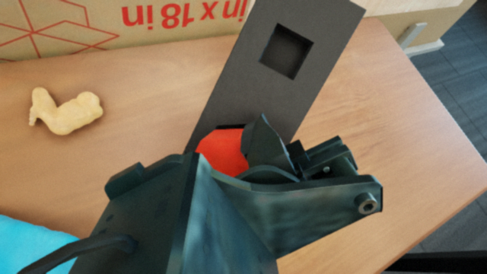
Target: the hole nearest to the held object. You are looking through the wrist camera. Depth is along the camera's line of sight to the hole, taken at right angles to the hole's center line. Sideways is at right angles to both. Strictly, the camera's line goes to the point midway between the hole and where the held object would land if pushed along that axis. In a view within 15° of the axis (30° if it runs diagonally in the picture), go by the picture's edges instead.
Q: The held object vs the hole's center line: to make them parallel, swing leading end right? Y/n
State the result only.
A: no
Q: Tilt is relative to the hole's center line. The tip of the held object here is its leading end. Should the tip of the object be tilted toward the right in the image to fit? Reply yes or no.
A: no
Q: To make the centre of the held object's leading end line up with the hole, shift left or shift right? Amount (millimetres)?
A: 0 mm
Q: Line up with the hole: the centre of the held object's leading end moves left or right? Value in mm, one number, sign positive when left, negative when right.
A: 0
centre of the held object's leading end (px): (232, 155)
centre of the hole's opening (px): (234, 150)
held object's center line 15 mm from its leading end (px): (227, 163)
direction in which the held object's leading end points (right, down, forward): [0.11, -0.20, 0.97]
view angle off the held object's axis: 18°
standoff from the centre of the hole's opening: 11 mm
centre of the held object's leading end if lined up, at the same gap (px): (231, 155)
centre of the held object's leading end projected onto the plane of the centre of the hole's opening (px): (234, 150)
